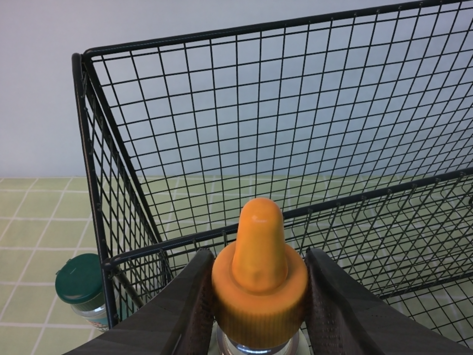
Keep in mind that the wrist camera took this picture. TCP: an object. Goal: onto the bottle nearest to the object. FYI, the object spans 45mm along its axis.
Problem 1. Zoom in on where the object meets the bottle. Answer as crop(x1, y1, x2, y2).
crop(210, 125, 440, 355)
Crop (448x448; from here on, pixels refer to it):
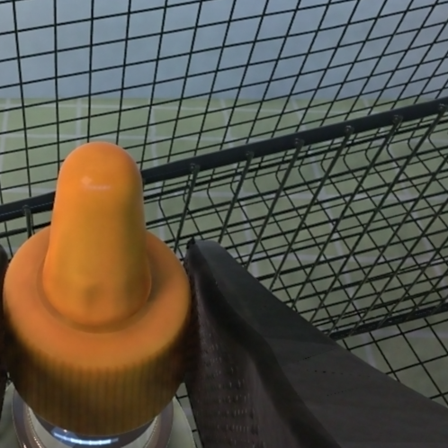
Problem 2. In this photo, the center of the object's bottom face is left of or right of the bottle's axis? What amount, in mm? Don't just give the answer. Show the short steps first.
Lower end at (94, 347), bottle at (92, 396)
Gap along the axis ≈ 18.6 mm
Pushed straight on, it lands at (92, 381)
Its miss has a component of 1.0 px left
Scale that way ≈ 5.09 px/mm
Offset = 1.0 / 5.09 = 0.2 mm
Answer: left, 0.2 mm
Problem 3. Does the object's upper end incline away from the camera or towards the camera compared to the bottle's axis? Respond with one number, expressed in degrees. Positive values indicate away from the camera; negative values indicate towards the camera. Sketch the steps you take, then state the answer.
Lower end at (94, 347)
30 mm back along its center line: (98, 229)
If it were straight, that would be at (98, 270)
The difference has a component of 43.0 px away from the camera
At about 6.28 px/mm, that's 43.0 / 6.28 = 6.8 mm
Its upper end leans asin(6.8 / 30) = 13° that way, so its lower end points towards the camera
Answer: 13
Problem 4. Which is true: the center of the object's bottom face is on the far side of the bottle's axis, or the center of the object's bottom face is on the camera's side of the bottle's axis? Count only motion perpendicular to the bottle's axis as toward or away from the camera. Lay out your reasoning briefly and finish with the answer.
Lower end at (94, 347), bottle at (92, 396)
Gap along the axis ≈ 18.6 mm
Pushed straight on, it lands at (92, 381)
Its miss has a component of 14.6 px away from the camera
Scale that way ≈ 5.34 px/mm
Offset = 14.6 / 5.34 = 2.7 mm
Answer: far side
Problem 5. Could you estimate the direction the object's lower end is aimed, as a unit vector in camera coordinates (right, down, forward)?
[0.02, 0.82, 0.58]
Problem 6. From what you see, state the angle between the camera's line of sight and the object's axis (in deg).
33 deg
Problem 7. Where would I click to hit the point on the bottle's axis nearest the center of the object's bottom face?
(94, 363)
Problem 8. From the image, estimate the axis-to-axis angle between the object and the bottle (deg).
13 deg
